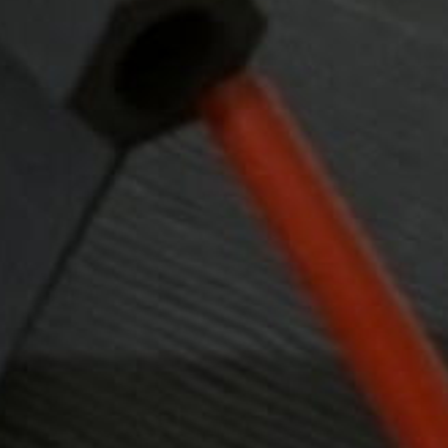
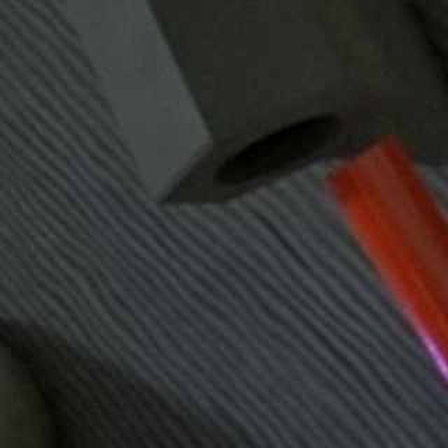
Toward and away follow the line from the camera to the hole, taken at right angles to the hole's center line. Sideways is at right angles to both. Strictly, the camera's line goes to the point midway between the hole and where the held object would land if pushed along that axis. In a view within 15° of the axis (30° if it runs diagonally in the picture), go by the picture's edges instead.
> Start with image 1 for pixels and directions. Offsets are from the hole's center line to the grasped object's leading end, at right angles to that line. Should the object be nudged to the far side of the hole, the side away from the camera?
No
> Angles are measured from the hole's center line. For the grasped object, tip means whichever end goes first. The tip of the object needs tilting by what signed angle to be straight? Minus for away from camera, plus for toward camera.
-7.7°
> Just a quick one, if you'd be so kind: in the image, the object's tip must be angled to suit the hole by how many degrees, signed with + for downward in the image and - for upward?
+12.8°
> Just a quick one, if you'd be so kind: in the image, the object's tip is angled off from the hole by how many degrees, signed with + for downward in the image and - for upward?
-12.8°
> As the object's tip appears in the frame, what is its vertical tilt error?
Tip tilted up
